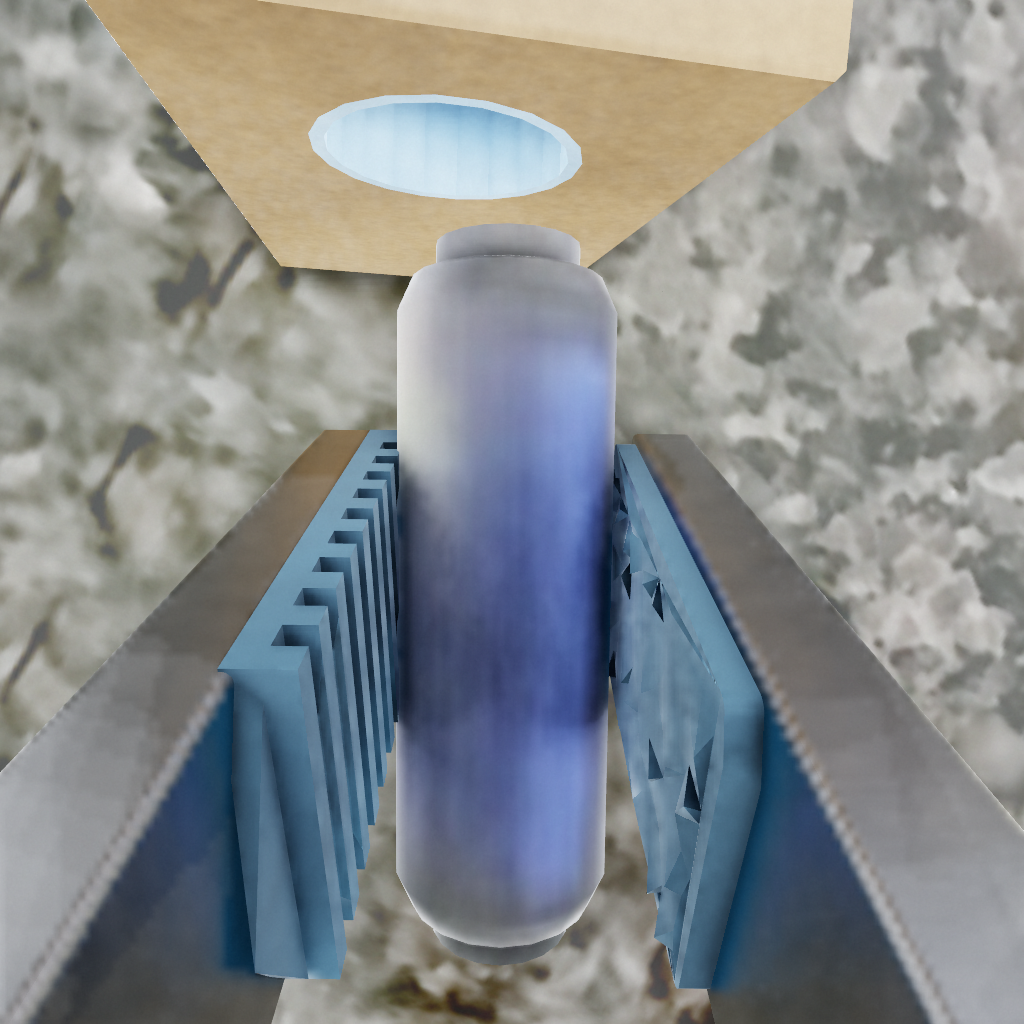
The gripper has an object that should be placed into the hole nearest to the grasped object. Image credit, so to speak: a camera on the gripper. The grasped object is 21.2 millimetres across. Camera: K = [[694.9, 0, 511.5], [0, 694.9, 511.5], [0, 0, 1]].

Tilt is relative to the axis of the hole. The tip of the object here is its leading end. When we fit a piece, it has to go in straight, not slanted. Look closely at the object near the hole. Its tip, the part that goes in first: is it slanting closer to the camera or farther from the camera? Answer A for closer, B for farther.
B
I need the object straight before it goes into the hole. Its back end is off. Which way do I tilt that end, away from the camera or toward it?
Away from the camera.
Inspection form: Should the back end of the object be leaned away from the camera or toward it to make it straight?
The back end should be leaned 3.6° away from the camera.
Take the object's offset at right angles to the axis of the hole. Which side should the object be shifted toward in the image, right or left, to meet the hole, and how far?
Left, 6 mm
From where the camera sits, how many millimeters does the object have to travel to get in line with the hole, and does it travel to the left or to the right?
6 mm, to the left
